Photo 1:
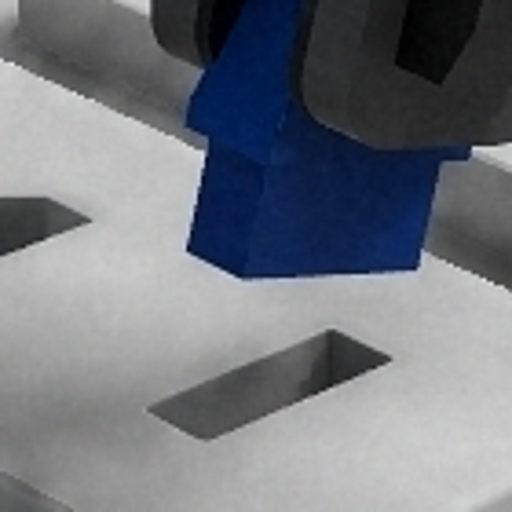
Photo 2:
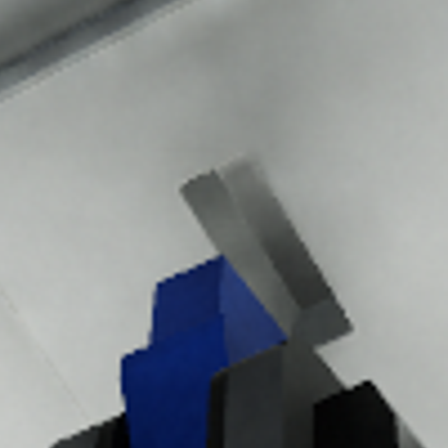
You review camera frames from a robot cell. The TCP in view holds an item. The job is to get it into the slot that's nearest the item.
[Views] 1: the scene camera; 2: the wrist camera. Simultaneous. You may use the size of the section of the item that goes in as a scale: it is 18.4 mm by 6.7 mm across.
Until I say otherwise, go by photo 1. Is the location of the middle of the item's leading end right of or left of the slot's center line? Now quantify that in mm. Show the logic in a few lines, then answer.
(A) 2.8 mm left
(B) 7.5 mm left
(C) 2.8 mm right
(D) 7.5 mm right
Leading end at [303, 261], slot at [269, 382]
Gap along the axis ≈ 10.2 mm
Pushed straight in, it lands at [305, 379]
Its miss has a component of 36.5 px right
Scale that way ≈ 12.95 px/mm
Offset = 36.5 / 12.95 = 2.8 mm
=> C
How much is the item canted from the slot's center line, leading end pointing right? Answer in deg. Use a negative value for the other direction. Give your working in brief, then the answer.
Leading end at [303, 261]
10 mm back along its center line: [329, 136]
If it were straight, that would be at [300, 142]
The difference has a component of 29.5 px right
At about 13.2 px/mm, that's 29.5 / 13.2 = 2.2 mm
Its back end leans asin(2.2 / 10) = 13° that way, so its leading end points left
=> -13
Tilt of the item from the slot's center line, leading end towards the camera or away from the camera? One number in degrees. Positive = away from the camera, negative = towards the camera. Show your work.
If it were straight, the item would be seen about 64° from end-on
It's seen about 75° from end-on
Its back end leans 75 - 64 = 11° away from the camera, so its leading end points towards the camera
=> -11
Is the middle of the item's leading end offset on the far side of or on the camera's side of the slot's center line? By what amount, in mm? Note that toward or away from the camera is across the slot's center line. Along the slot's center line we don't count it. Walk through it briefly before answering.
Photo 1: leading end at [303, 261], slot at [269, 382]
Photo 2: leading end at [245, 340], slot at [266, 259]
Let g be the gap along the axis, d the offset away from photo 1's camera, and s the offset to the right in photo 1
s ≈ 2.8 mm
In photo 1 it looks 9.2 mm out along the axis: 0.89 g + 0.46 d = 9.2
In photo 2 it looks 0.7 mm across the axis (right is positive): 0.99 d + 0.13 s = 0.7
Solving: g = 10.2 mm, d = 0.3 mm
=> Far side, 0.3 mm
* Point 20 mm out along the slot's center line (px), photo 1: [263, 147]
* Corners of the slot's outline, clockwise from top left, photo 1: [140, 407], [330, 327], [395, 358], [205, 441]
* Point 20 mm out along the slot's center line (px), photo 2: [226, 365]
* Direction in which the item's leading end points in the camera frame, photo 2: [0.03, -0.67, 0.74]
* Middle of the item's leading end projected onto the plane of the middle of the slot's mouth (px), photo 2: [264, 287]
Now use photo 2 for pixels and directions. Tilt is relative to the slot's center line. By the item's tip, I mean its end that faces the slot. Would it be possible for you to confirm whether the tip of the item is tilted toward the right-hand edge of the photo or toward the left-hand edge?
It is tilted toward the left-hand edge.
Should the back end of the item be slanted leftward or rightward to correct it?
It should be slanted leftward.
